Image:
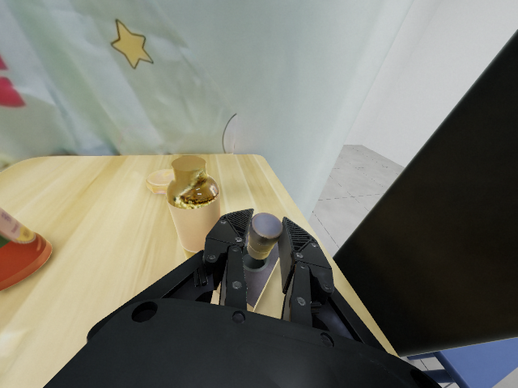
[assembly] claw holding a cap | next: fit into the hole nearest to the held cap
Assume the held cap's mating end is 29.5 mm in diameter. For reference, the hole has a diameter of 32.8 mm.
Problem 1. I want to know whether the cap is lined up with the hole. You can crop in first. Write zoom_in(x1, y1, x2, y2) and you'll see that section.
zoom_in(200, 190, 300, 290)
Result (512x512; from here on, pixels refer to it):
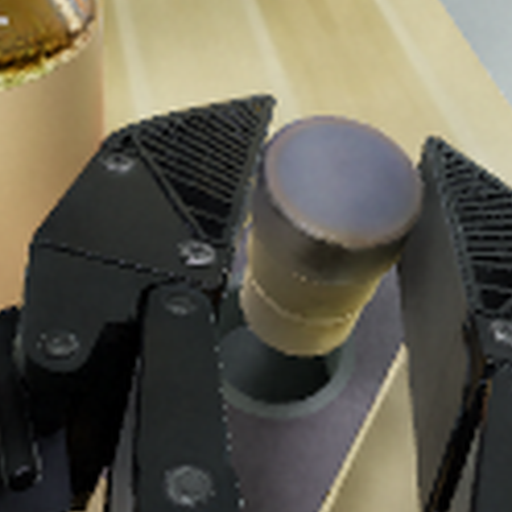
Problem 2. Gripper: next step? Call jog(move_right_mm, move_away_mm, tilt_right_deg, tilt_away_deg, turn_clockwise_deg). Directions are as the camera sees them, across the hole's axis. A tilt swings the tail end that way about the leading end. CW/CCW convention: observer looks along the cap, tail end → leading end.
jog(-3.4, 0.1, -4, -1, 0)
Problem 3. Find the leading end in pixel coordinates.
[298, 301]
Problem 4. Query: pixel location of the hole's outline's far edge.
[288, 278]
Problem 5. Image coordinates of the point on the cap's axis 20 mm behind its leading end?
[315, 249]
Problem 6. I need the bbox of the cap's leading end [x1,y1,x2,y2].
[240, 252, 355, 357]
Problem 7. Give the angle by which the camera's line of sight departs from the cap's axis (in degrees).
34°
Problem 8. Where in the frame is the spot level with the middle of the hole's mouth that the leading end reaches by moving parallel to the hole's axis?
[290, 339]
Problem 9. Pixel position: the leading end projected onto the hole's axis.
[284, 298]
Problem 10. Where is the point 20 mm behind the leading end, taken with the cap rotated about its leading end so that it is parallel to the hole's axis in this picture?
[309, 249]
